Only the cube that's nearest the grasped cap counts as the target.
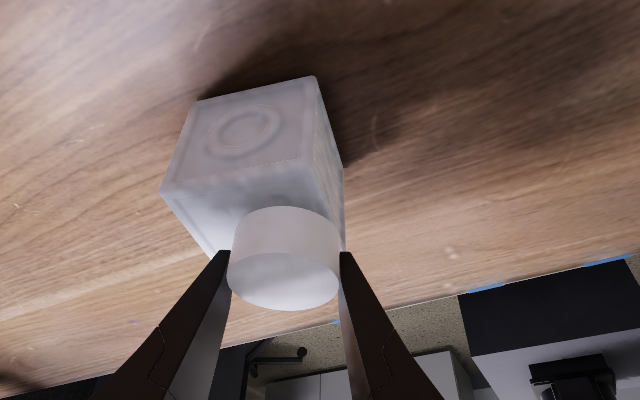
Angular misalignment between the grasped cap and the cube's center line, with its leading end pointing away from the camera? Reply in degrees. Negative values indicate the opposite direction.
-1
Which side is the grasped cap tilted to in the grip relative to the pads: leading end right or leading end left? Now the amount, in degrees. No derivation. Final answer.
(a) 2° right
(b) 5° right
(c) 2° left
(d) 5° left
a
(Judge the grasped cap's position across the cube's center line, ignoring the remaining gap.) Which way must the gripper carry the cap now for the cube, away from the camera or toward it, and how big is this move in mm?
Away from the camera, 2.8 mm.
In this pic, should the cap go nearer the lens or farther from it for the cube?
Farther
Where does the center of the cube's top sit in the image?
(259, 229)
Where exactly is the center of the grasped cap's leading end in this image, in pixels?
(287, 239)
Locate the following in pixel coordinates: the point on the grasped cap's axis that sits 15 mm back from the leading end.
(283, 277)
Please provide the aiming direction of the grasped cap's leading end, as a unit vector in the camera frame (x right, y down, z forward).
[0.04, -0.75, 0.66]
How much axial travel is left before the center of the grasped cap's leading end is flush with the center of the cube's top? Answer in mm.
5.5 mm
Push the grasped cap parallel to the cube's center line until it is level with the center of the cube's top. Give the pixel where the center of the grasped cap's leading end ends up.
(288, 227)
